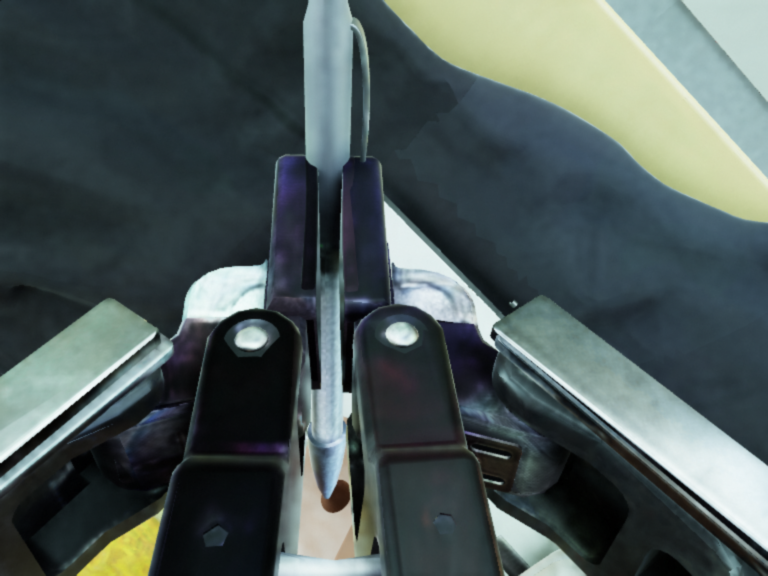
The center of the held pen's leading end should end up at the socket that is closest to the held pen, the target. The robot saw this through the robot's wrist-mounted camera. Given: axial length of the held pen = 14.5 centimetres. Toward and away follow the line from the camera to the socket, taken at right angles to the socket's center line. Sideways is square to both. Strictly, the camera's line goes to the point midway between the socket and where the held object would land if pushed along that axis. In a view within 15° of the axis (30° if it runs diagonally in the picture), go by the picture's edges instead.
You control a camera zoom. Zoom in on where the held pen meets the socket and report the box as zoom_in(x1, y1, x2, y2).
zoom_in(230, 430, 370, 570)
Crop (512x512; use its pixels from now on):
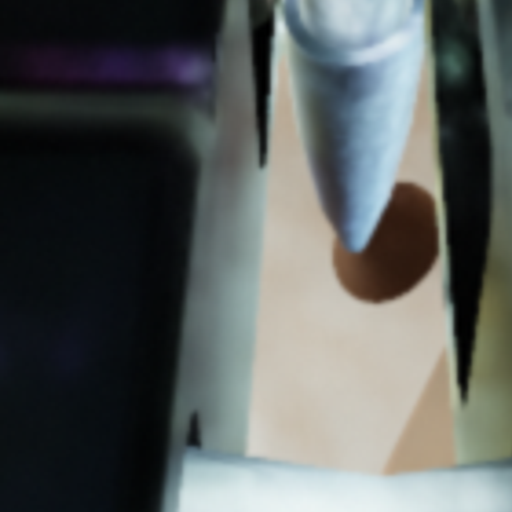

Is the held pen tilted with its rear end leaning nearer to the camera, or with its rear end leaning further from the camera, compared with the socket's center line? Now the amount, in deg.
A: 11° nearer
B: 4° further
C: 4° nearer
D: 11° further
A

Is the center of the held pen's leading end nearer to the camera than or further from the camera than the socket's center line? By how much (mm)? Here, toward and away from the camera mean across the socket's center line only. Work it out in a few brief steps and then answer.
Leading end at (354, 240), socket at (387, 241)
Gap along the axis ≈ 1.9 mm
Pushed straight in, it lands at (364, 249)
Its miss has a component of 13.1 px further from the camera
Scale that way ≈ 11.5 px/mm
Offset = 13.1 / 11.5 = 1.1 mm
Final answer: Further, 1.1 mm

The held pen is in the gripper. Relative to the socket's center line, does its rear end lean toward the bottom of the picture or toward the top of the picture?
Up

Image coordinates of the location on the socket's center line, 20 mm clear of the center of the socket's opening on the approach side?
(269, 139)

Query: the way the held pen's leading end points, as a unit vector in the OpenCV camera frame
[-0.05, 0.72, 0.69]

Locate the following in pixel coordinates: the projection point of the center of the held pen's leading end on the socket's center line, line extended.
(377, 232)

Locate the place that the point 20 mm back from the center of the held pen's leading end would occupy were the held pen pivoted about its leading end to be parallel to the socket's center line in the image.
(232, 137)
